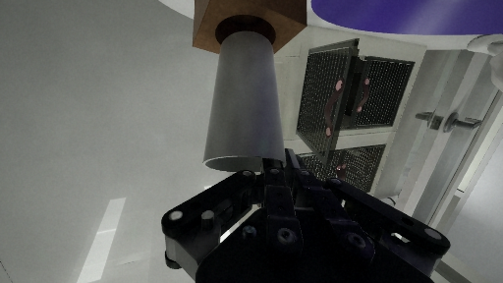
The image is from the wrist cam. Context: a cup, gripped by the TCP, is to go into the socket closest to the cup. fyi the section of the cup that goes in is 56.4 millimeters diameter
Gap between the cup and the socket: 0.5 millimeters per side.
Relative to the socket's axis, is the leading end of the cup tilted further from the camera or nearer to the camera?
Further
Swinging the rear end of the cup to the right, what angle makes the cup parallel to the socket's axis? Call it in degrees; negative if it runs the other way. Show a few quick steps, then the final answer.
Leading end at [246, 53]
50 mm back along its center line: [246, 98]
If it were straight, that would be at [245, 102]
The difference has a component of 0.4 px to the right
At about 1.08 px/mm, that's 0.4 / 1.08 = 0.4 mm
Its rear end leans asin(0.4 / 50) = 0° that way
=> 0
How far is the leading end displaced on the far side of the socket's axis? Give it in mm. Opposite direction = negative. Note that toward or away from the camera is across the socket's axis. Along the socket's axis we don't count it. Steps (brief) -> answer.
Leading end at [246, 53], socket at [245, 37]
Gap along the axis ≈ 11.9 mm
Pushed straight in, it lands at [247, 42]
Its miss has a component of 4.7 px further from the camera
Scale that way ≈ 0.65 px/mm
Offset = 4.7 / 0.65 = 7.2 mm
=> 7.2
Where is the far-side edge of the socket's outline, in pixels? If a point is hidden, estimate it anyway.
[245, 54]
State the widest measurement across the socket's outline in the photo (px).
61
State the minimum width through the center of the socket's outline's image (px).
40
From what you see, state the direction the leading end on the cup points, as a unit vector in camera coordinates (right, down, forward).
[0.01, -0.95, 0.32]
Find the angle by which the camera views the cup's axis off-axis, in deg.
47
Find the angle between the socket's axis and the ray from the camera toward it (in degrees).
55
